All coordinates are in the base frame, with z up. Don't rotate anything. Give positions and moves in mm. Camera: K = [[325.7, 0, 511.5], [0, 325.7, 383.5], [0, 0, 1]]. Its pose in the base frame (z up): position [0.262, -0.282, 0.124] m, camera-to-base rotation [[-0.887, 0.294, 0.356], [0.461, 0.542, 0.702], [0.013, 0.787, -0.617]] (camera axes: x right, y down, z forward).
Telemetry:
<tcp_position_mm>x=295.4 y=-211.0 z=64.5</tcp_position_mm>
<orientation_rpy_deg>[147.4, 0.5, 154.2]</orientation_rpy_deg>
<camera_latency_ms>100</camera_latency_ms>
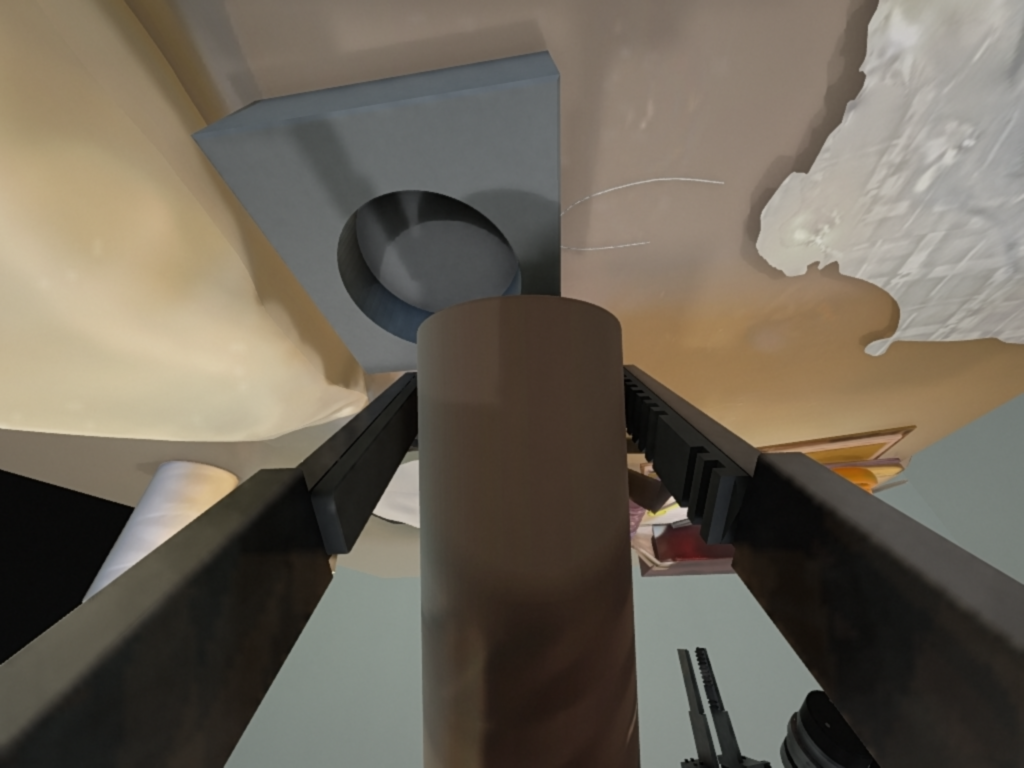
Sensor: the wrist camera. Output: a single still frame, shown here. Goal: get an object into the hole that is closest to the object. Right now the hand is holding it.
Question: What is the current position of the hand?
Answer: x=295.4 y=-211.0 z=64.5
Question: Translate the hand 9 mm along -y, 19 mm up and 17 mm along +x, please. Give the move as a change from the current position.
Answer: x=17.0 y=-9.0 z=19.0
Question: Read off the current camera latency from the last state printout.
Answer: 100 ms
